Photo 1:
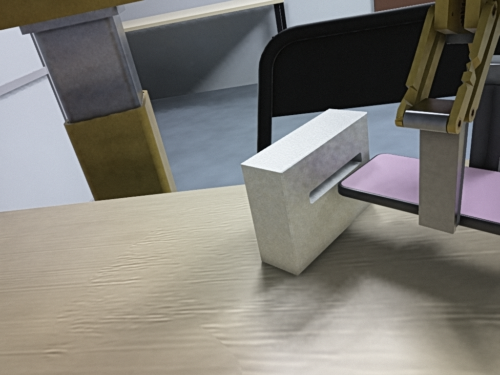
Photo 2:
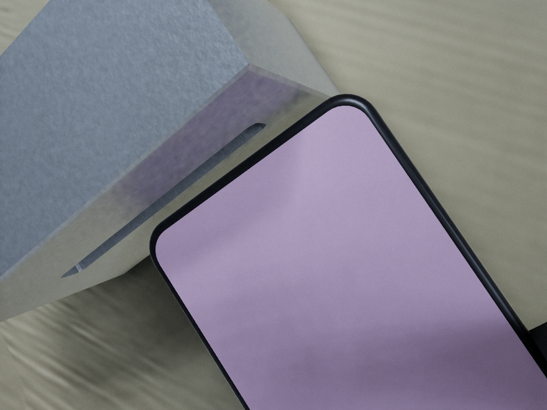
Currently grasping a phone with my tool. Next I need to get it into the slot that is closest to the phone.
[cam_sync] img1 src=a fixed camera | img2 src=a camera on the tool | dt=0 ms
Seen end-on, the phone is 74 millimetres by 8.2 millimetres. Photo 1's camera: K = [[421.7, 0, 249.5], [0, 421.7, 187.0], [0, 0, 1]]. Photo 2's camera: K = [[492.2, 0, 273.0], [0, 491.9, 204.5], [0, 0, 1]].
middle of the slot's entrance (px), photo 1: (337, 176)
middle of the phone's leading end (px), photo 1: (357, 171)
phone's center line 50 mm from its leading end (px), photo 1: (417, 184)
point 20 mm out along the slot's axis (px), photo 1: (360, 181)
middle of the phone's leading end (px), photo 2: (240, 164)
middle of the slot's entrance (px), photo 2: (156, 206)
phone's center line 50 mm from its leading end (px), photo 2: (344, 323)
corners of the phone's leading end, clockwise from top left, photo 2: (145, 231), (339, 87), (344, 91), (159, 227)
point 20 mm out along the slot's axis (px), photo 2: (195, 268)
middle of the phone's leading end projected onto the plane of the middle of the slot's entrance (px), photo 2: (233, 154)
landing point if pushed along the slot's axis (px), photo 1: (354, 171)
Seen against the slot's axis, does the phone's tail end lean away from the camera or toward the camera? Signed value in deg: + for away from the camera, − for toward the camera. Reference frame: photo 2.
1
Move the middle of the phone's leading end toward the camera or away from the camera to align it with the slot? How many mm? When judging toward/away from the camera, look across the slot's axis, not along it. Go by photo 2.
away, 4.6 mm
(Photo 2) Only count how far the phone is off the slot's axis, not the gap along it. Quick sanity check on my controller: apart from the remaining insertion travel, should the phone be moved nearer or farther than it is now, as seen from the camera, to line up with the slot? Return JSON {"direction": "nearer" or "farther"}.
{"direction": "farther"}
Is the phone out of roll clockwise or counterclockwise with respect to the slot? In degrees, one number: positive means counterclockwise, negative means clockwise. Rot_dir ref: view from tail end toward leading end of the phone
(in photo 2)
-3
